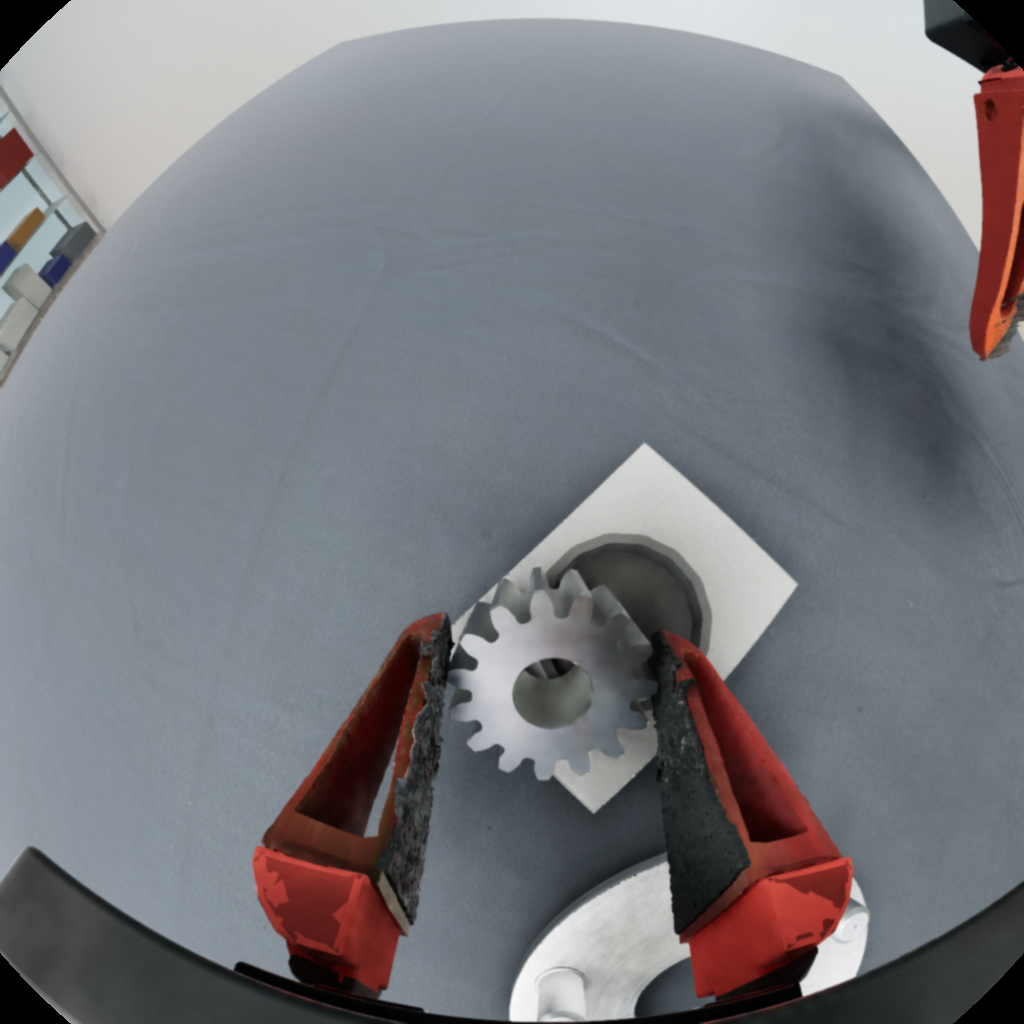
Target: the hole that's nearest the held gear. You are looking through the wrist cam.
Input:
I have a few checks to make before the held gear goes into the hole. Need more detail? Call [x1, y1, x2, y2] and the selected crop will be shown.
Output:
[400, 390, 860, 850]
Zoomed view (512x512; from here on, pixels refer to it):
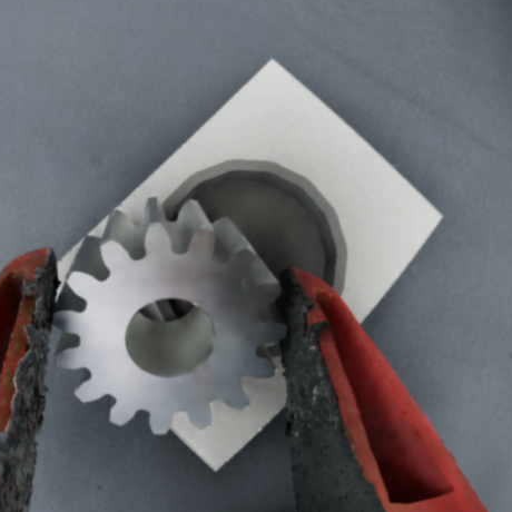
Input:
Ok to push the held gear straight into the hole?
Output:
Not yet. Swing the held gear's tail end 2° to the left and 23° toward the top of the picture, pivoting on its leading end. Move the held gear 20.3 mm to the right and 7.4 mm toward the top of the picture. Then slide it straight in.
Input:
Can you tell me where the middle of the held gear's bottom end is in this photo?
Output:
(164, 290)
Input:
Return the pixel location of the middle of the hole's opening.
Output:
(249, 258)
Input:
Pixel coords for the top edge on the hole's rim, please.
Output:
(244, 169)
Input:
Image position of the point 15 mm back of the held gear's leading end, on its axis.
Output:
(167, 316)
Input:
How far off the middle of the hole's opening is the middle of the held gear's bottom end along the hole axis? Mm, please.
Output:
Hard to tell when looking along the axis: about 1 to 15 mm. A look from the side would help.
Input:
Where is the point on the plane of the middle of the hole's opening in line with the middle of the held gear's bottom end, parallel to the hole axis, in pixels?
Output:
(164, 291)
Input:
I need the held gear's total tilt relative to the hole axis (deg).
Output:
23
